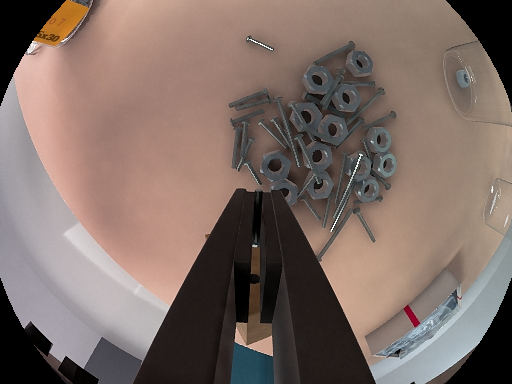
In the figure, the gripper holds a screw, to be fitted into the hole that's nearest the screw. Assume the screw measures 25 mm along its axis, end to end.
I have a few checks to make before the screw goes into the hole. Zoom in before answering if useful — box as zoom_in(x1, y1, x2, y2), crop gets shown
zoom_in(140, 140, 320, 320)
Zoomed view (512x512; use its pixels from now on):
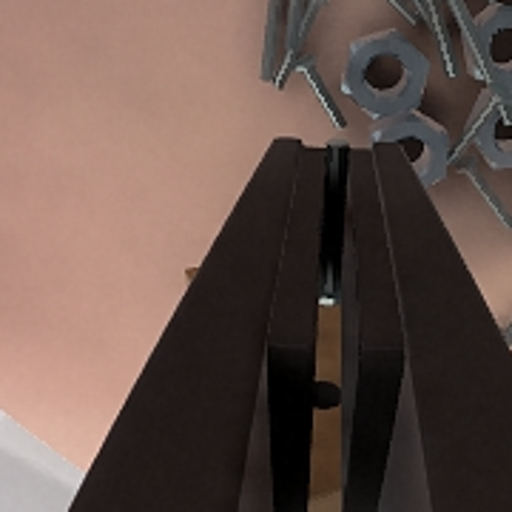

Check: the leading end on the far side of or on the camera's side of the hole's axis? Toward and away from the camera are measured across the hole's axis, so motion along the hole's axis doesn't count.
Camera's side

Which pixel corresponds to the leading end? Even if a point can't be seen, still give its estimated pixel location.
[329, 301]

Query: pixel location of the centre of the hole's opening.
[322, 394]

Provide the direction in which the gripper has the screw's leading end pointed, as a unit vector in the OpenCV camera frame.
[-0.04, 0.96, 0.29]

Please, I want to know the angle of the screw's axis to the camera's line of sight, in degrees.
56.5°

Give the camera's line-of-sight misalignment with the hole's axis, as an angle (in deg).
45.1°

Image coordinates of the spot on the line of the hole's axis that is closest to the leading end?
[327, 293]

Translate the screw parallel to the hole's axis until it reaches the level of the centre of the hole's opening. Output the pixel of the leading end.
[324, 403]

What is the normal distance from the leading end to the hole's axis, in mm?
2.1 mm
